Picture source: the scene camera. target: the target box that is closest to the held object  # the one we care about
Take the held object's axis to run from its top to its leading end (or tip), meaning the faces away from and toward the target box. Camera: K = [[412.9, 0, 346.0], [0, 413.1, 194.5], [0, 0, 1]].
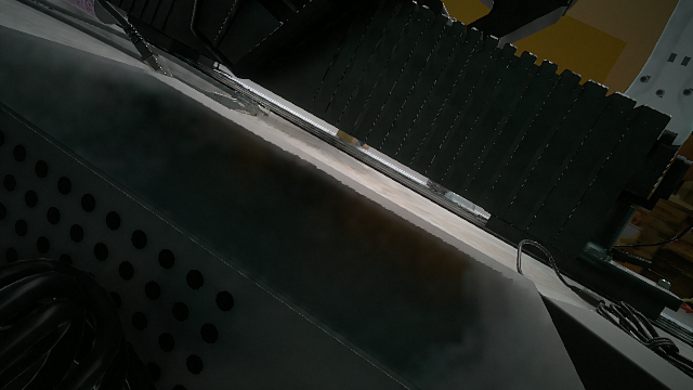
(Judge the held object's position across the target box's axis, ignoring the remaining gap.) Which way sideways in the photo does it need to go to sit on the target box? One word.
left

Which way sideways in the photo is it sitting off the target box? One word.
right

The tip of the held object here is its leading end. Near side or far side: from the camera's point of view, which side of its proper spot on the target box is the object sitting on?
Far side

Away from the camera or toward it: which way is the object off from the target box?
away

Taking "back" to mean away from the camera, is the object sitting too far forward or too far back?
too far back
